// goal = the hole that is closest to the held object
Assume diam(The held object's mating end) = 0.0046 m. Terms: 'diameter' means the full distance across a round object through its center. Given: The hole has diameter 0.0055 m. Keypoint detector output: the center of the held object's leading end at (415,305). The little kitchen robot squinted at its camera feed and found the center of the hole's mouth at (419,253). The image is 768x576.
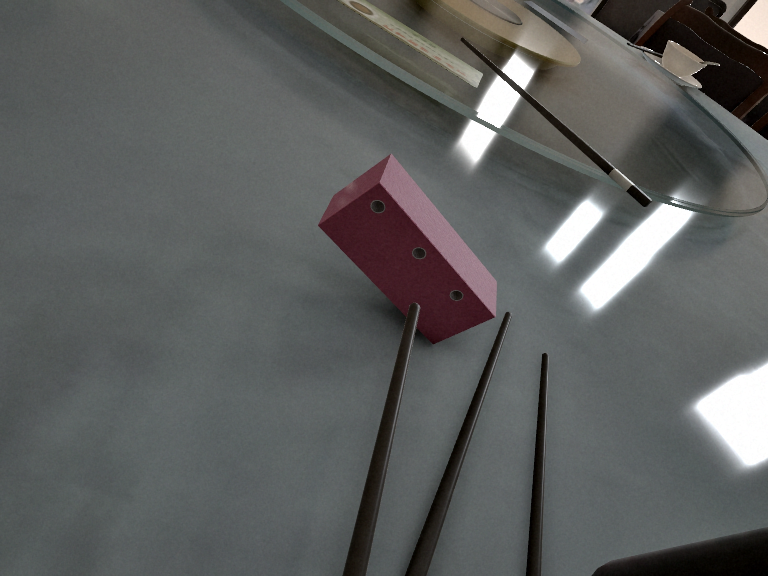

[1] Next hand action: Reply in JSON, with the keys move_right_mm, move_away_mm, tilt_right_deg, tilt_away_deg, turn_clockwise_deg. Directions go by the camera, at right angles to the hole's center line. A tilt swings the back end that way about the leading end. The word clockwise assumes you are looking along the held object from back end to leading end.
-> {"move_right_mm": -3.0, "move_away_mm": -0.1, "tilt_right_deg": 1, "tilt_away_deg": -4, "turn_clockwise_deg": 0}
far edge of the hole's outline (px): (418,258)
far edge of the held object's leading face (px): (414,309)
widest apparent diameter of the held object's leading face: 11 px
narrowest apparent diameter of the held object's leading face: 8 px
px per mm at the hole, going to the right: 2.2
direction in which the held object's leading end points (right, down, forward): [0.20, -0.67, 0.71]
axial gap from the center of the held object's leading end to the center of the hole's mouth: 34.5 mm
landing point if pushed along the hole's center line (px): (425,254)
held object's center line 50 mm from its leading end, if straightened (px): (393,407)
